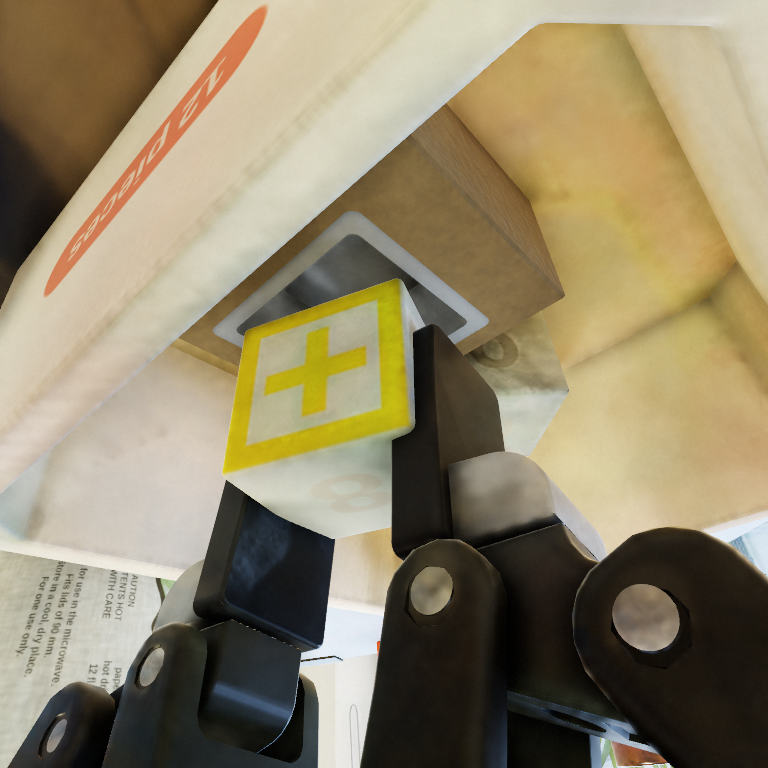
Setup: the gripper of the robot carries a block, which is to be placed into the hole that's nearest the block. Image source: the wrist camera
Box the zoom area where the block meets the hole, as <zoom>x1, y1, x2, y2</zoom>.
<zoom>120, 210, 560, 650</zoom>
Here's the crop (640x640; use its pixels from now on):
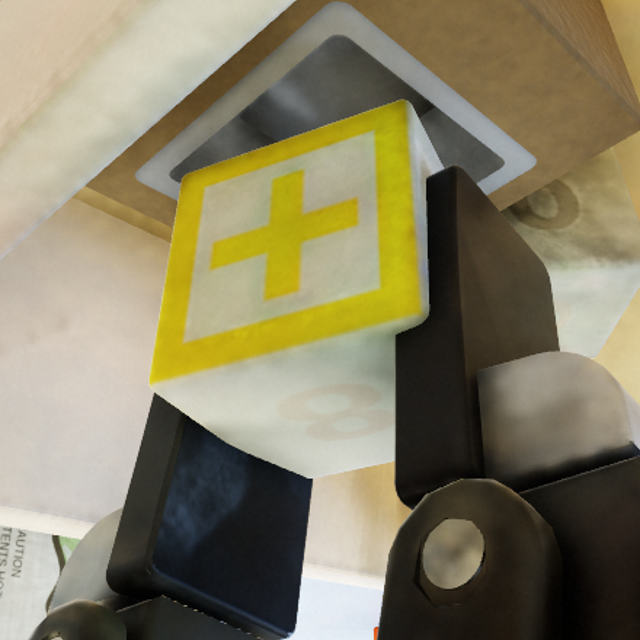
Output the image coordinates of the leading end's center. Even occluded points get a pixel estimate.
(341, 209)
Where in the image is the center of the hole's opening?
(339, 169)
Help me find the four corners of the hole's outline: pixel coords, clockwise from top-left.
(163, 174), (338, 29), (509, 164), (340, 267)
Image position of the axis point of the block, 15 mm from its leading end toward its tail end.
(343, 307)
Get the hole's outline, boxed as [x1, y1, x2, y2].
[163, 29, 509, 267]
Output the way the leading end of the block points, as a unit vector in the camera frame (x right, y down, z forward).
[-0.05, -0.80, 0.60]
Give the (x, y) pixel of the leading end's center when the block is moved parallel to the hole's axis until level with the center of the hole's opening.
(340, 195)
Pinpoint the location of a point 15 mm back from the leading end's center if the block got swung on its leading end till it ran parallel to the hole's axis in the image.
(348, 309)
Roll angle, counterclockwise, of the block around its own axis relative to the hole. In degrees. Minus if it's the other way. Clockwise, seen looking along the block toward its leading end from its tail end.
-20.7
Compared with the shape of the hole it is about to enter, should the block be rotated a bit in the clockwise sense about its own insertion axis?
No
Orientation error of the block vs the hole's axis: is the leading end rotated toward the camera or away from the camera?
away
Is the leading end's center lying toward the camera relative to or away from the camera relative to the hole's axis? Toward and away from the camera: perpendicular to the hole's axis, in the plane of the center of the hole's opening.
away
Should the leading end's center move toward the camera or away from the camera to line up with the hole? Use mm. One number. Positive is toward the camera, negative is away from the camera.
5.0
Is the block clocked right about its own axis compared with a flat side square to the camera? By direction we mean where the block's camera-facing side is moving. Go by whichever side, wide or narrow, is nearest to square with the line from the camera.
no
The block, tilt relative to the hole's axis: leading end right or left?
right
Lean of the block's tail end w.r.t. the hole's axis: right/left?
left
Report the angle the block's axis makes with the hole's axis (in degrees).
2.5
